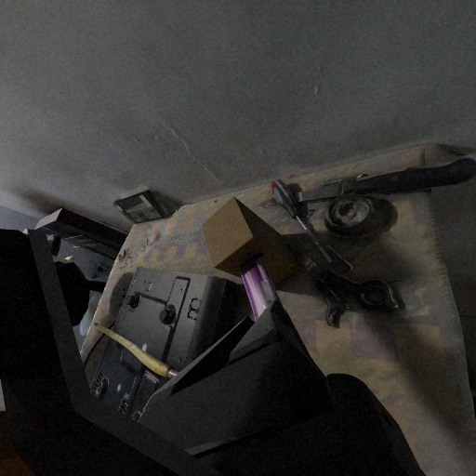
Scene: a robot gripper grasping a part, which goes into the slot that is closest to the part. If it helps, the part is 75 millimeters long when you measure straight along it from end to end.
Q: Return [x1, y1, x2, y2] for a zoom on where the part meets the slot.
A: [200, 230, 300, 330]
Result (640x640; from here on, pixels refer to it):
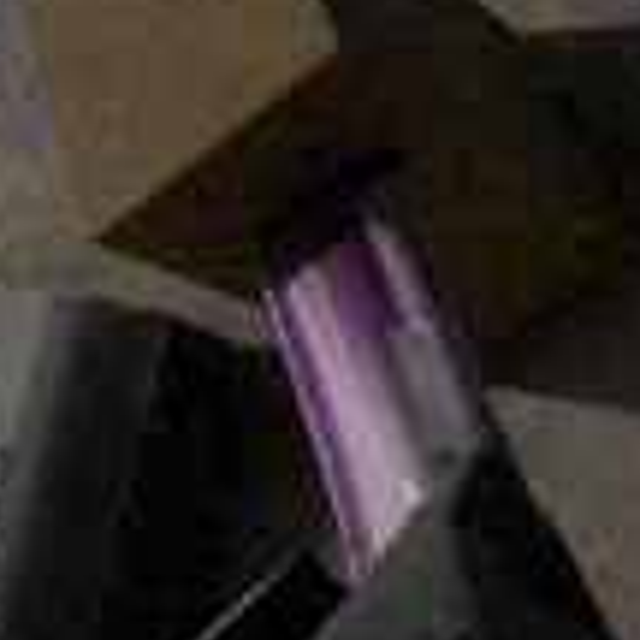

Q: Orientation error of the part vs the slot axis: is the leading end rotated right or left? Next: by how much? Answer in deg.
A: right, 2 degrees
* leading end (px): (318, 221)
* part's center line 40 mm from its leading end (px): (415, 493)
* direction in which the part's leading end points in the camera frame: [-0.24, -0.70, 0.67]
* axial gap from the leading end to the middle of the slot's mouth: 3.6 mm
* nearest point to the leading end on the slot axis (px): (337, 221)
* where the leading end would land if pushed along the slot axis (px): (309, 200)
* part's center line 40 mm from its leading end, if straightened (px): (432, 494)
